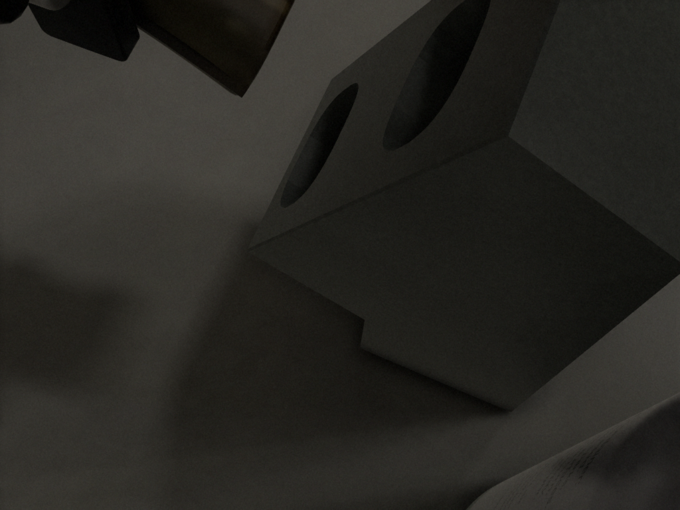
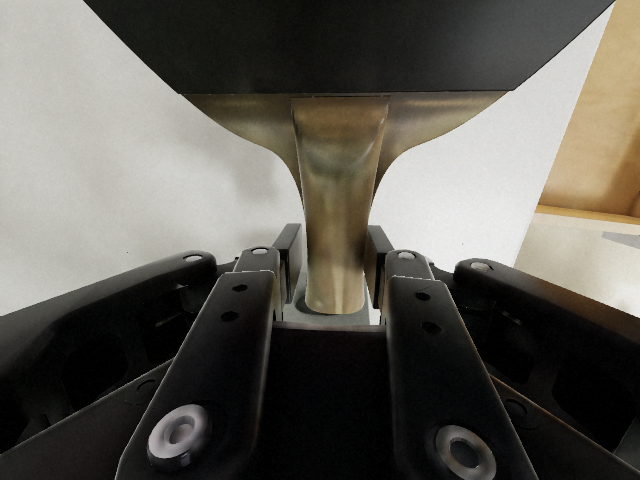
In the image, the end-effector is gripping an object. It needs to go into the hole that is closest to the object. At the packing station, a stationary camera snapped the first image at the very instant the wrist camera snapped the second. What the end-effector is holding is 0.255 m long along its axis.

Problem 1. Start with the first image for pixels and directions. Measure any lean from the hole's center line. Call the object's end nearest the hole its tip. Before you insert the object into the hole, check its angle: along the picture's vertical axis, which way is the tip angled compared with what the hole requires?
Up

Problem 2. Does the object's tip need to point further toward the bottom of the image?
Yes

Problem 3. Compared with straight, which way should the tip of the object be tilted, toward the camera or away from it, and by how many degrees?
Away from the camera, 4°

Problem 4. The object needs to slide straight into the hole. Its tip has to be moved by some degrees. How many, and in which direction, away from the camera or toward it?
4 degrees, away from the camera.

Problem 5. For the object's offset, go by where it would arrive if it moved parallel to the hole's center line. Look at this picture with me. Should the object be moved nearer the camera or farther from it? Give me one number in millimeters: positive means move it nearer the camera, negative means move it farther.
-10 mm

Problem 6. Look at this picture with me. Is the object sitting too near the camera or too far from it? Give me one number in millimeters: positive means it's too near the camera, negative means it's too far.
+10 mm

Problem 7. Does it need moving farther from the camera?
Yes.

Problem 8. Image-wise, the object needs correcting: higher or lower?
Lower

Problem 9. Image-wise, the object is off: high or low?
High

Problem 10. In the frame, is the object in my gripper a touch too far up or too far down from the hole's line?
up
